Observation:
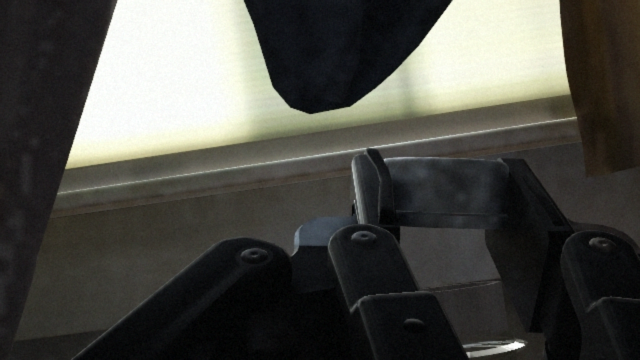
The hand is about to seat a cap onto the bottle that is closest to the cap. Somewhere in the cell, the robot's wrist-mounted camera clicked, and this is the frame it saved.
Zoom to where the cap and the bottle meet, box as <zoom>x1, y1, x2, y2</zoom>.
<zoom>360, 110, 550, 300</zoom>
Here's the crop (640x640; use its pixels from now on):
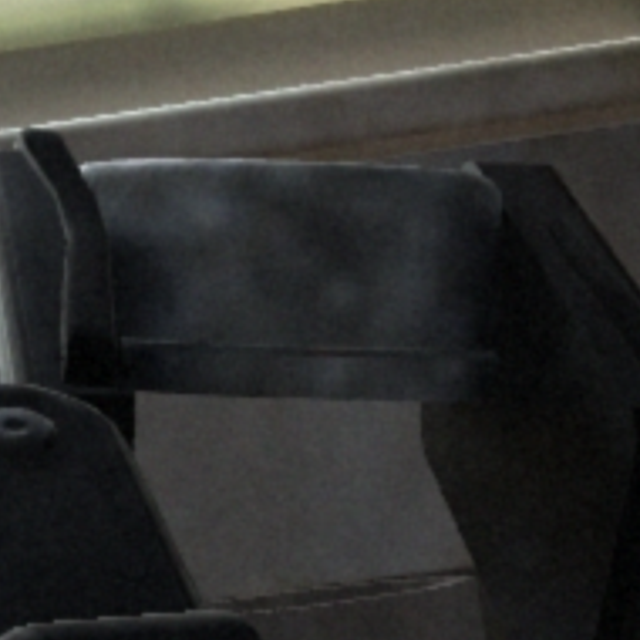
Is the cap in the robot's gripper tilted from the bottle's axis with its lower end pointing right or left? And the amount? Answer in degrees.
Left, 10°
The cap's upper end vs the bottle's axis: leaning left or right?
Right
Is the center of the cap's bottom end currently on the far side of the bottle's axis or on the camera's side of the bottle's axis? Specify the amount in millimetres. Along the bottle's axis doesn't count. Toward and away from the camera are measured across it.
Can't tell exactly from this view: somewhere between 9.0 mm to the camera's side and 8.0 mm to the far side. A closer look or another angle would help.
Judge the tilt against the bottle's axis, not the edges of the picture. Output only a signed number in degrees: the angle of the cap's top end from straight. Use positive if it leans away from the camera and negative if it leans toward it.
-4
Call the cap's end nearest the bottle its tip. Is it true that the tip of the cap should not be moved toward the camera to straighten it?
No
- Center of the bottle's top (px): (293, 598)
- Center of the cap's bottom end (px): (271, 389)
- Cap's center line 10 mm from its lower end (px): (275, 234)
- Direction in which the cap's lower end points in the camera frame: [-0.03, 1.00, -0.02]
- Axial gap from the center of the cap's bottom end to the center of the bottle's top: 13.5 mm
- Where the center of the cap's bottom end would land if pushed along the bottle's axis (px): (301, 599)
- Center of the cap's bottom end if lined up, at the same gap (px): (264, 391)
